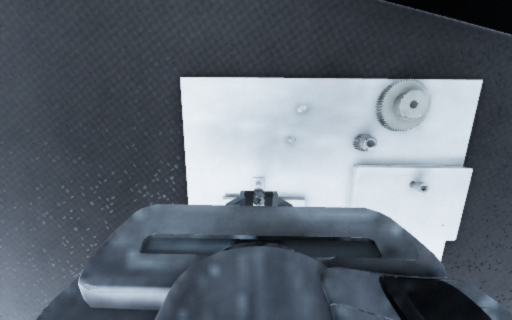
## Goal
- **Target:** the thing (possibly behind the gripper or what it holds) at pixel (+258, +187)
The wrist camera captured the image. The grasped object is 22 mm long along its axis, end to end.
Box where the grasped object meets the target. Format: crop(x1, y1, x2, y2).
crop(200, 160, 300, 260)
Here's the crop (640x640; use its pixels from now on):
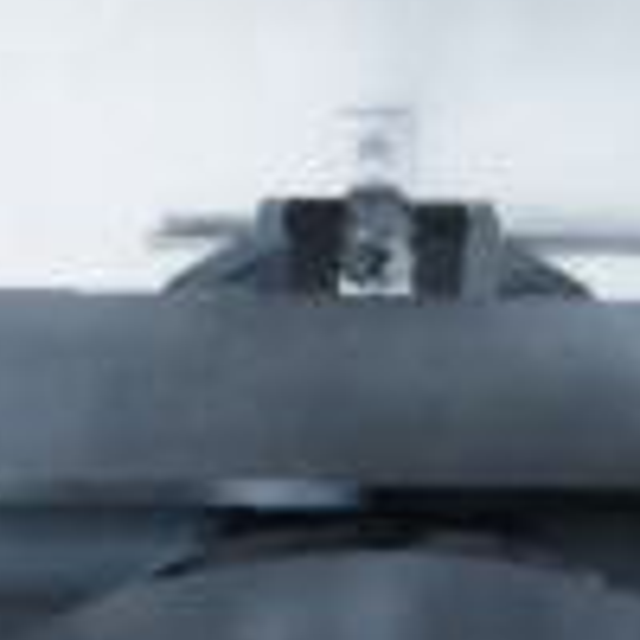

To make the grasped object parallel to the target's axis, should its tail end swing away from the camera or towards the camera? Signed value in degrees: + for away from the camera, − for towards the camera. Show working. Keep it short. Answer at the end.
Leading end at (376, 212)
20 mm back along its center line: (376, 282)
If it were straight, that would be at (378, 256)
The difference has a component of 28.4 px away from the camera
At about 5.52 px/mm, that's 28.4 / 5.52 = 5.1 mm
Its tail end leans asin(5.1 / 20) = 15° that way, so its leading end points towards the camera
Answer: -15
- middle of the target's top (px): (373, 177)
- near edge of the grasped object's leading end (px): (374, 179)
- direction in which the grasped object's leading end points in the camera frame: [0.02, -0.43, 0.90]
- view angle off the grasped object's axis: 36 deg
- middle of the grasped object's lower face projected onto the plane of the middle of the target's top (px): (375, 177)
